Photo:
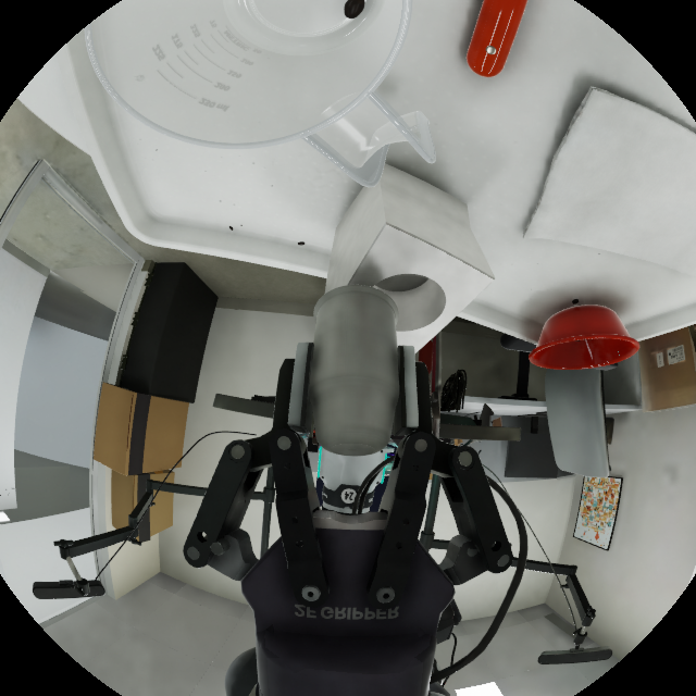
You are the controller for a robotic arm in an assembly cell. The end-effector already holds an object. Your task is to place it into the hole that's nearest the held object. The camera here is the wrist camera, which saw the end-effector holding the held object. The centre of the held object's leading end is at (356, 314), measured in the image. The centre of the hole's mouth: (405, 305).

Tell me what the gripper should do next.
Shift the object 27.5 mm right and 9.1 mm farther from the camera. Then push it straight in.

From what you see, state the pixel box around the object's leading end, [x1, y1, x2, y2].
[314, 282, 397, 340]

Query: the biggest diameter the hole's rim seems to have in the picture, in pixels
82

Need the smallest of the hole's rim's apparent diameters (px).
57

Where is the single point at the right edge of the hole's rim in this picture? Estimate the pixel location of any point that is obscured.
(445, 304)

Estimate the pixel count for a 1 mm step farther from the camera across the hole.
1.2

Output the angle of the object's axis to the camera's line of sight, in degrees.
46.4

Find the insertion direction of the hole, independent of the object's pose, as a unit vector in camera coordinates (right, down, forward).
[0.04, -0.82, 0.58]

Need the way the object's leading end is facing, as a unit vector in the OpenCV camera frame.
[0.03, -0.80, 0.60]

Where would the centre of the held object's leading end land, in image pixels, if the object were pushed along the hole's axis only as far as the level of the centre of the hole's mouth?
(356, 296)

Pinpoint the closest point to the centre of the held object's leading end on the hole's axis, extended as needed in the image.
(407, 323)
